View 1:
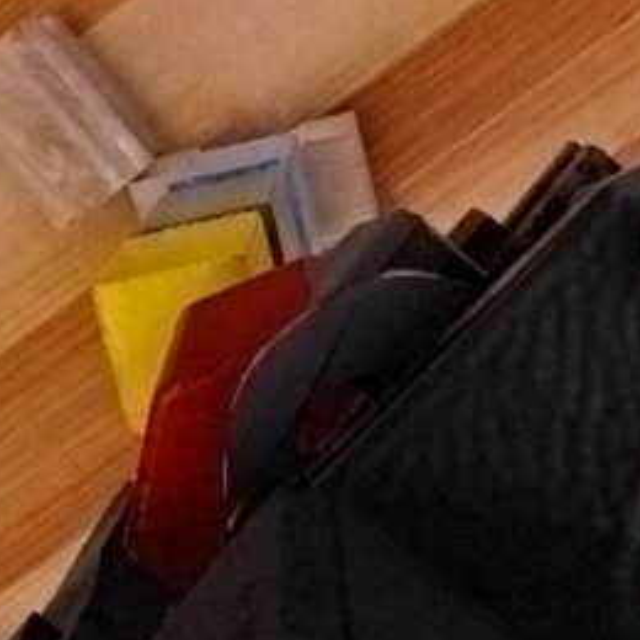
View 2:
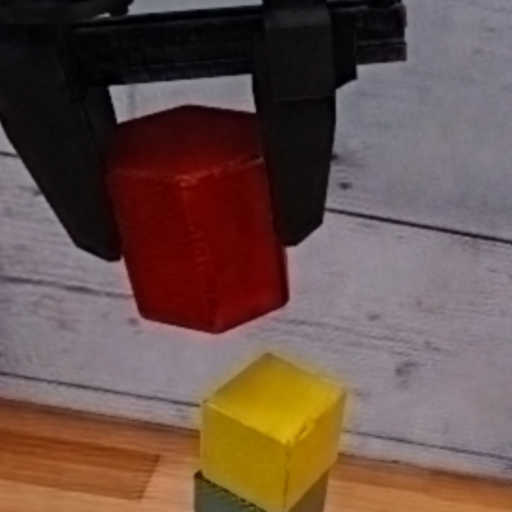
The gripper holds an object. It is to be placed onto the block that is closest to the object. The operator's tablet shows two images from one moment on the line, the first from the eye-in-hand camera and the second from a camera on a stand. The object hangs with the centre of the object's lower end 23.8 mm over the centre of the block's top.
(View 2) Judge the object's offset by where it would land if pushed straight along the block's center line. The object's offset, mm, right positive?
-17 mm
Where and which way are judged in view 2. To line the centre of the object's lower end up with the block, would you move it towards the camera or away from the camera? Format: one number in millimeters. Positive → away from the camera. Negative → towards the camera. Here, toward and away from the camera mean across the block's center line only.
-13
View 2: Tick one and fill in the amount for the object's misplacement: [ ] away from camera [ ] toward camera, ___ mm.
Away from camera, 13 mm
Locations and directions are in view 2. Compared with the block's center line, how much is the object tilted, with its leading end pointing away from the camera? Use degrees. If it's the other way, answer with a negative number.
+1
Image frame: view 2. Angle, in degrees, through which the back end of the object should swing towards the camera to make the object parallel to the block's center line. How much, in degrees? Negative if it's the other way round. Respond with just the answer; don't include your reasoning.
-1
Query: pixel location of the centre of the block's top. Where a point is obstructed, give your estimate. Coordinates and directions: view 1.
[184, 348]
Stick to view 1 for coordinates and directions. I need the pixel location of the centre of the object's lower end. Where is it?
[292, 388]
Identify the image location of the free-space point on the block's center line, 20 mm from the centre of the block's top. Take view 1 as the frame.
[162, 401]
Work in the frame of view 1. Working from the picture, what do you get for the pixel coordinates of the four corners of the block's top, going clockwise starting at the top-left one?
[87, 288], [241, 255], [279, 407], [129, 439]
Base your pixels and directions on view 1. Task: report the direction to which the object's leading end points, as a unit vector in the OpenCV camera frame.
[-0.13, -0.01, 0.99]
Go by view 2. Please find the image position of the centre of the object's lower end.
[216, 288]
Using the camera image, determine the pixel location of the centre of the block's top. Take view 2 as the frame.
[276, 393]
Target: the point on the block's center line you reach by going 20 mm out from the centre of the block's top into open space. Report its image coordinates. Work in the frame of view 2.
[281, 333]
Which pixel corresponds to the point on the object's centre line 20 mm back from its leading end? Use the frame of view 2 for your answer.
[202, 219]
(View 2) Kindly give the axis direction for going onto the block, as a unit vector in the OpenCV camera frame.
[-0.15, 0.75, 0.64]
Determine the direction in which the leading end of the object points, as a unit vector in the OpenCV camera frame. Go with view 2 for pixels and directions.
[0.03, 0.74, 0.68]
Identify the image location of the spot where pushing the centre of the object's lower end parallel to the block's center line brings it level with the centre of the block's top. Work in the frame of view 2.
[214, 361]
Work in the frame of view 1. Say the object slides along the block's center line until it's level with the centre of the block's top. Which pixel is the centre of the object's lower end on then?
[302, 327]
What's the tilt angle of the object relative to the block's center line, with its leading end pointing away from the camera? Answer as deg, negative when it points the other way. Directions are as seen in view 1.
+10
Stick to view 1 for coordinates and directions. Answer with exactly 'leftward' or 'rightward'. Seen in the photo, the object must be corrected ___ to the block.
leftward
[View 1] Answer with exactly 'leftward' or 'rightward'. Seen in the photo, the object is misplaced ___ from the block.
rightward
